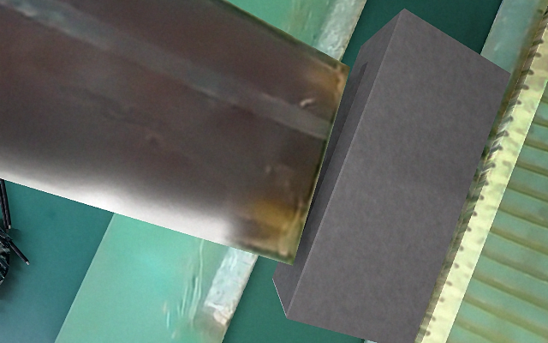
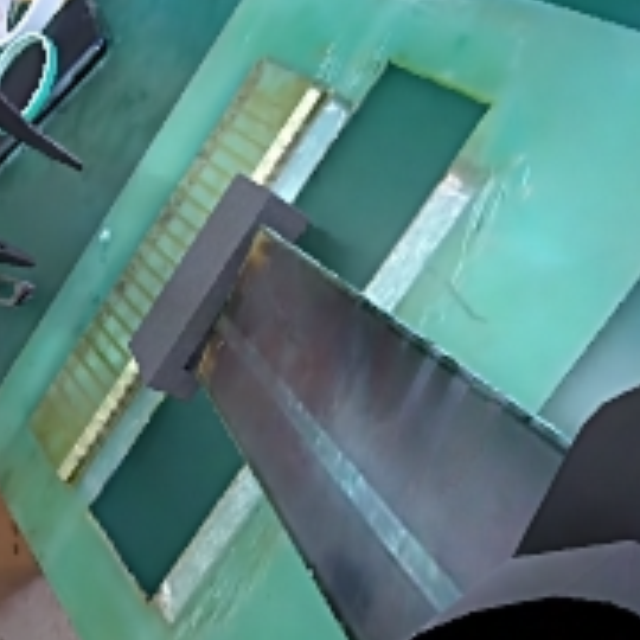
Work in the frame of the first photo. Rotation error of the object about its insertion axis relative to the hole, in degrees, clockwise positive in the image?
-10

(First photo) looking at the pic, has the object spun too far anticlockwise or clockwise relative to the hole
anticlockwise

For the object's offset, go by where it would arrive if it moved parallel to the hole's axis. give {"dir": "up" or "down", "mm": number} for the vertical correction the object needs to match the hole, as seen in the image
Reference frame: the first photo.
{"dir": "up", "mm": 0.8}

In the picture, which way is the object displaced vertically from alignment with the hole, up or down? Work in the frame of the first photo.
Down

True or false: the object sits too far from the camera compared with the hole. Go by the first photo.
False

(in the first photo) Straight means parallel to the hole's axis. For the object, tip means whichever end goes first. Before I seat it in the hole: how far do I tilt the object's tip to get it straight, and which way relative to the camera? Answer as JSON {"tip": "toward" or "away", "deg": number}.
{"tip": "toward", "deg": 2}

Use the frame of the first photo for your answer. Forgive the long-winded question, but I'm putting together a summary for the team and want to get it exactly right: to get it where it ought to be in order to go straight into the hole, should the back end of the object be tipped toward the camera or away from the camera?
Away

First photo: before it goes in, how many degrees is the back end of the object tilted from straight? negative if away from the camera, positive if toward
+2°
